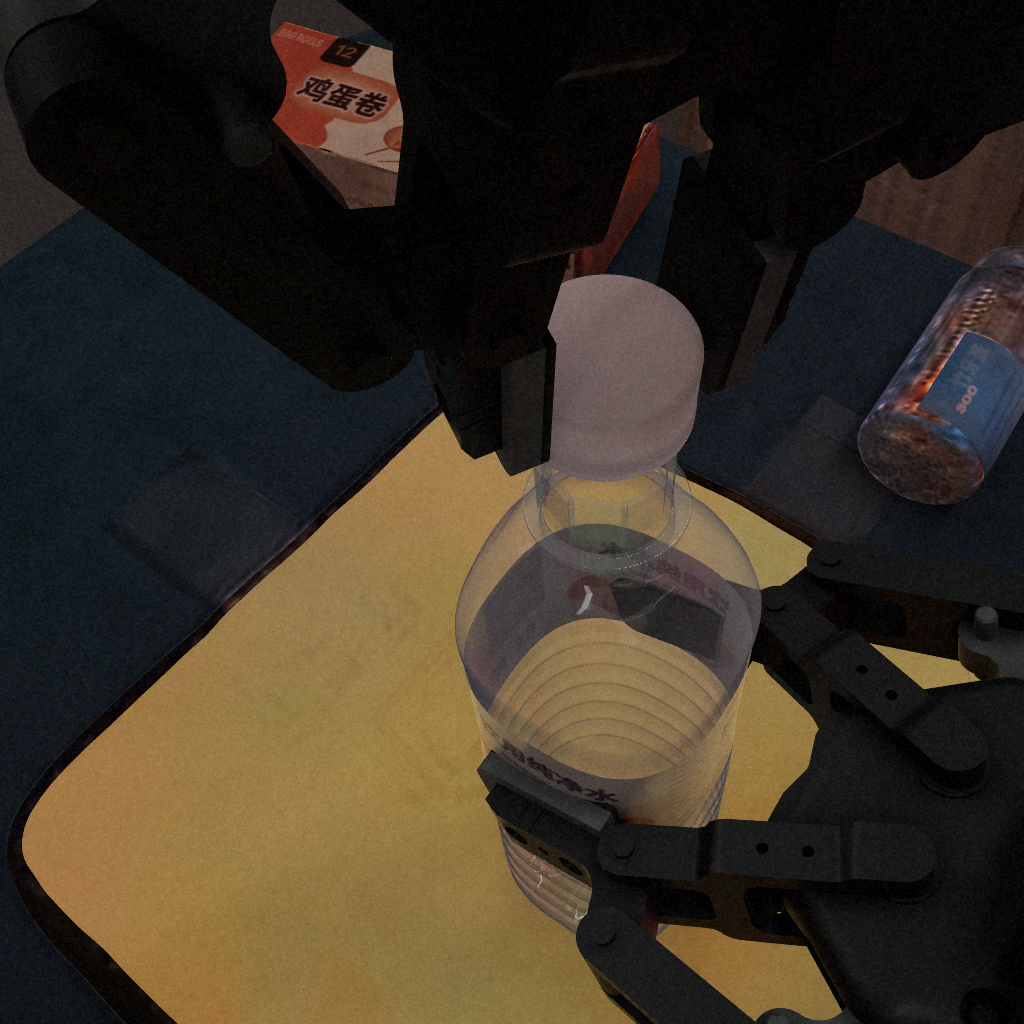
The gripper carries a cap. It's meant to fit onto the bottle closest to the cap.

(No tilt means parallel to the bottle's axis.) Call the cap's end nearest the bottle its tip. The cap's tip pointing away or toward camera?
away

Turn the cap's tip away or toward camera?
toward

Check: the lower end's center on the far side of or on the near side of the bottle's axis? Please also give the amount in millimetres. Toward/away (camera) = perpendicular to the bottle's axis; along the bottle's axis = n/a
Far side, 4.5 mm

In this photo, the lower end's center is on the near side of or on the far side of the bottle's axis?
Far side

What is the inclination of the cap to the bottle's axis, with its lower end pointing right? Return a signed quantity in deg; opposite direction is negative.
-2

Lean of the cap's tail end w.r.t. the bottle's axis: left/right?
Right

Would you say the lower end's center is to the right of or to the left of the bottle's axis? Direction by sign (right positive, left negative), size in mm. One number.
-0.5

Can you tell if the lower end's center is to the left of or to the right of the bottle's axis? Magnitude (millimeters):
Left, 0.5 mm
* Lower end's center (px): [603, 405]
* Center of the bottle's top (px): [606, 449]
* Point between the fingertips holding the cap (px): [605, 365]
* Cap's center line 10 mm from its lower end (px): [605, 370]
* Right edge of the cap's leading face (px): [695, 407]
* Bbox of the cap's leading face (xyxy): [512, 335, 694, 482]
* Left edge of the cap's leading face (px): [512, 404]
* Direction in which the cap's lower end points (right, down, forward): [0.04, 0.52, 0.86]
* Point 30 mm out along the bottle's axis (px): [607, 330]
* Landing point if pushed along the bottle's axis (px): [603, 430]
